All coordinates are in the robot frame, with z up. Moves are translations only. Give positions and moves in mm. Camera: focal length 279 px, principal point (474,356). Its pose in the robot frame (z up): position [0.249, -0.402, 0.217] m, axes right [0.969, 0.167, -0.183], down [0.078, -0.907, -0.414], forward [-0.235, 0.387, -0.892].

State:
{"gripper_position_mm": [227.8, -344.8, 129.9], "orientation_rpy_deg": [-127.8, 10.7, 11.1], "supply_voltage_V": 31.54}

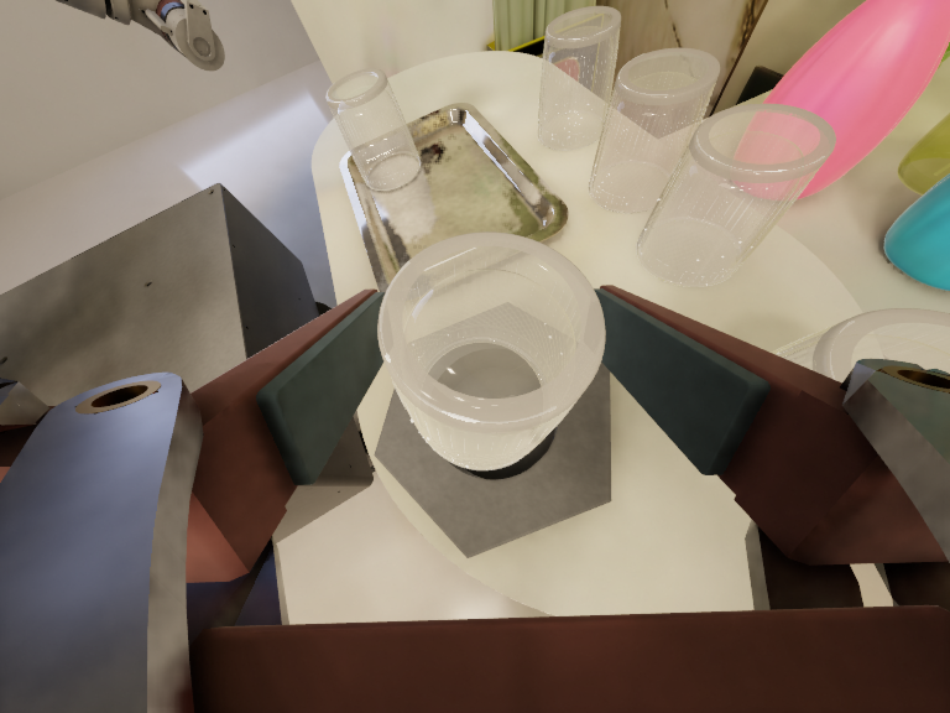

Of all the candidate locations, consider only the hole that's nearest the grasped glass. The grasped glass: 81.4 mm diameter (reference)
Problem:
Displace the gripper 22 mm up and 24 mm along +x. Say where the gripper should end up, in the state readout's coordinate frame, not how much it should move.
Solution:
[251.8, -344.8, 151.9]
